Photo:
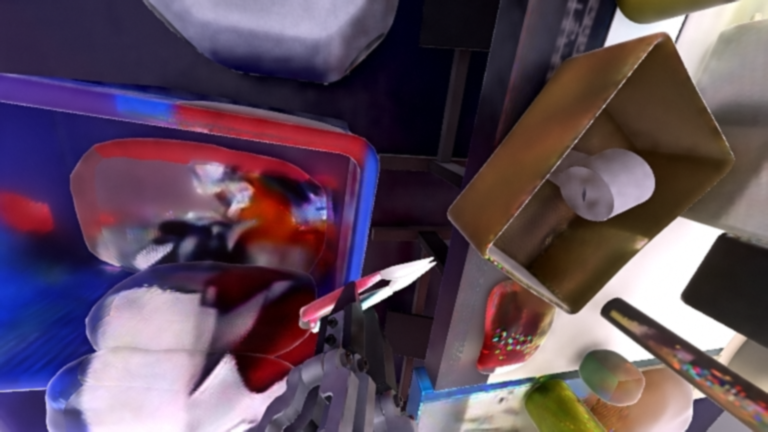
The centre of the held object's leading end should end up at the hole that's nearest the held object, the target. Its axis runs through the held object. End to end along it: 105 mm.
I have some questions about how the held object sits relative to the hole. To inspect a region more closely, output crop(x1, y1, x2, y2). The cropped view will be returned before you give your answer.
crop(350, 90, 630, 370)
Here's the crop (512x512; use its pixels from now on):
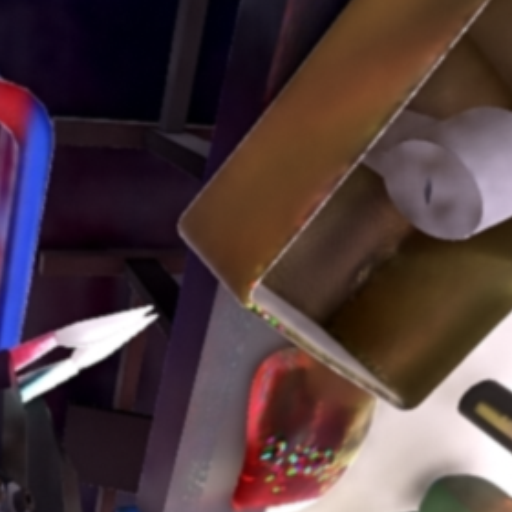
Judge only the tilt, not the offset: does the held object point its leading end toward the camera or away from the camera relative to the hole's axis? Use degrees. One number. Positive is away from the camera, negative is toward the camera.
-10.3
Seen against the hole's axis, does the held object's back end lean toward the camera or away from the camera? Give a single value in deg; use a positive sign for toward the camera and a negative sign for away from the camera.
-10.3
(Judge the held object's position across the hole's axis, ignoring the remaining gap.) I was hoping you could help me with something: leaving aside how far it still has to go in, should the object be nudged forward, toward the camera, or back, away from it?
back
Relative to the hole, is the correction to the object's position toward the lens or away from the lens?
Away from the lens
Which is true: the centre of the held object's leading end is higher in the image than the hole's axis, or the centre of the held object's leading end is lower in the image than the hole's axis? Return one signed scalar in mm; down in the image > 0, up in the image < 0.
-3
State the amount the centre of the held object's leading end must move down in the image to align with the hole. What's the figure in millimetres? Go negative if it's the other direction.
3
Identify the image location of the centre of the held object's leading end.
(155, 310)
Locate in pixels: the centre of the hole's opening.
(428, 190)
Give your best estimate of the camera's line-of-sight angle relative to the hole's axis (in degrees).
52.9
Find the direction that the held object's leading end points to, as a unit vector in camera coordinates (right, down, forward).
[0.87, -0.46, -0.15]
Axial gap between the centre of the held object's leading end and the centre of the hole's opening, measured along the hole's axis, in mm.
109 mm
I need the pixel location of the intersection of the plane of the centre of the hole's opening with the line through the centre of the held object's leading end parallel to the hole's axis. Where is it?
(428, 181)
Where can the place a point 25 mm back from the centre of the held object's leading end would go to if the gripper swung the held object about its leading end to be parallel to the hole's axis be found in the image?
(91, 340)
